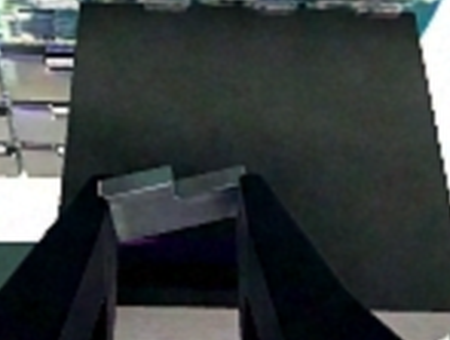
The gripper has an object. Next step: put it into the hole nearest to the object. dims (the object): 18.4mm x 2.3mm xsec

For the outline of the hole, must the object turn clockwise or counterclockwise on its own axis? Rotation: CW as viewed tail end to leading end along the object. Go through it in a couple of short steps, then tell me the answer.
Across its leading end, its midline runs from (112, 235) to (241, 206)
Matched to the hole, that would run from (111, 220) to (243, 221)
So it's rolled about 13° counterclockwise
Answer: Clockwise

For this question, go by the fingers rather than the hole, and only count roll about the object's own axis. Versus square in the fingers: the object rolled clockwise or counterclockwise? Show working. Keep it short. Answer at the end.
Across its leading end, its midline runs from (112, 235) to (241, 206)
Square in the fingers, that would run from (111, 221) to (243, 220)
So it's rolled about 12° counterclockwise
Answer: Counterclockwise

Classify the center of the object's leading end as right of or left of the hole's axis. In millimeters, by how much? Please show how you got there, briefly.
Leading end at (177, 220), hole at (189, 262)
Gap along the axis ≈ 11.4 mm
Pushed straight in, it lands at (174, 246)
Its miss has a component of 17.3 px left
Scale that way ≈ 6.7 px/mm
Offset = 17.3 / 6.7 = 2.6 mm
Answer: Left, 2.6 mm

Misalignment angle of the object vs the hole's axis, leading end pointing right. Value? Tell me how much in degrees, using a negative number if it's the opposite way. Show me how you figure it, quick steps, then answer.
Leading end at (177, 220)
20 mm back along its center line: (175, 174)
If it were straight, that would be at (184, 164)
The difference has a component of 7.8 px left
At about 8.29 px/mm, that's 7.8 / 8.29 = 0.9 mm
Its tail end leans asin(0.9 / 20) = 3° that way, so its leading end points right
Answer: 3

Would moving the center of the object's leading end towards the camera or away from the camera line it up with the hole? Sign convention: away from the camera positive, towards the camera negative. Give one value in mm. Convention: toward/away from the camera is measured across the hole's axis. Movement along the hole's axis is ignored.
-1.9

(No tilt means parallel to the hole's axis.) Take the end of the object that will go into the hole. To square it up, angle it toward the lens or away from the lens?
Toward the lens

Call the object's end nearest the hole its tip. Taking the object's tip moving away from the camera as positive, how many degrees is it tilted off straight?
4°

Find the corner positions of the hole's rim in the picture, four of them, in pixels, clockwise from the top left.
(114, 238), (263, 241), (265, 287), (111, 284)
